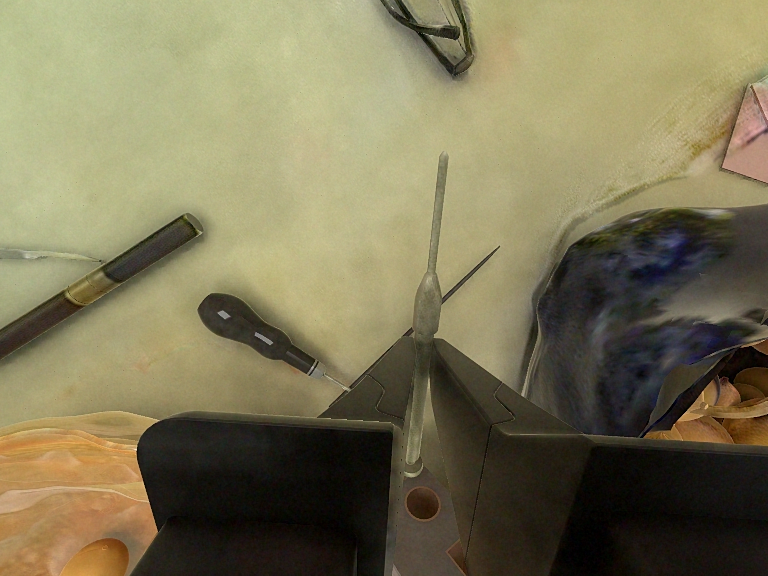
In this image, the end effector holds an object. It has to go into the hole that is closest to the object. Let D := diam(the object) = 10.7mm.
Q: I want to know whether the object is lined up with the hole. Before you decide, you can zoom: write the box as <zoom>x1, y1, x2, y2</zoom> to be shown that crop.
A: <zoom>340, 380, 510, 550</zoom>
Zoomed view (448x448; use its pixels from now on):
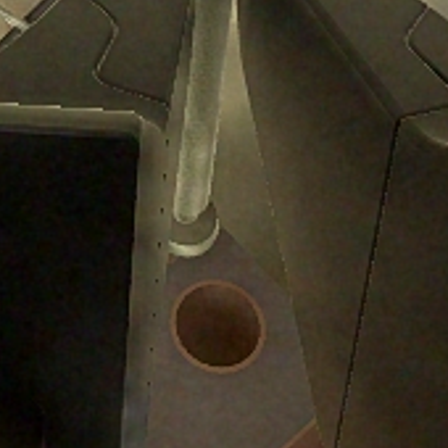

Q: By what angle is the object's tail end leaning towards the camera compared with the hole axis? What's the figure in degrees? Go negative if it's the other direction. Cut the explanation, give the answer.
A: 7.2

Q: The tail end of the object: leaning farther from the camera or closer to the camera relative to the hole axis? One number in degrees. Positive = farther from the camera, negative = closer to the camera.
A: -7.2

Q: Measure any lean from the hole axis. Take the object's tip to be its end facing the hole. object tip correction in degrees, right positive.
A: 4.6

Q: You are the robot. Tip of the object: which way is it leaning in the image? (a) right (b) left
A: b

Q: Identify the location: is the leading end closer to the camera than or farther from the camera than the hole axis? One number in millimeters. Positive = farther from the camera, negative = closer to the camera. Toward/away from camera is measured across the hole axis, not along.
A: -1

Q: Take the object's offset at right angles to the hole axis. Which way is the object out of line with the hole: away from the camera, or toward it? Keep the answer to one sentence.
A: It is out of line toward the camera.

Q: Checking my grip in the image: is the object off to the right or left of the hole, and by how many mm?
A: Left, 6 mm

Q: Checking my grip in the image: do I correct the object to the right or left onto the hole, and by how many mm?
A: Right, 6 mm

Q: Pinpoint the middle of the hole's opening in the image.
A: (217, 323)

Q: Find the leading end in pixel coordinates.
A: (183, 230)

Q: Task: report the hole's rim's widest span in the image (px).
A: 88 px

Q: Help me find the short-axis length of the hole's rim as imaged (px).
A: 80 px

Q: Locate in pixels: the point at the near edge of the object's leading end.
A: (182, 262)

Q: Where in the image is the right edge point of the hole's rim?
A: (260, 326)

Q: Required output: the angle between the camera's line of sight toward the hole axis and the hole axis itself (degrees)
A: 36.5°

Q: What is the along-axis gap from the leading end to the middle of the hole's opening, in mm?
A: 22 mm

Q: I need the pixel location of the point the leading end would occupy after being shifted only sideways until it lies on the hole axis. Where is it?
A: (218, 226)

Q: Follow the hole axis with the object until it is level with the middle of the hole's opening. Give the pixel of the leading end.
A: (184, 328)

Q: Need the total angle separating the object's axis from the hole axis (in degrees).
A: 8.6°
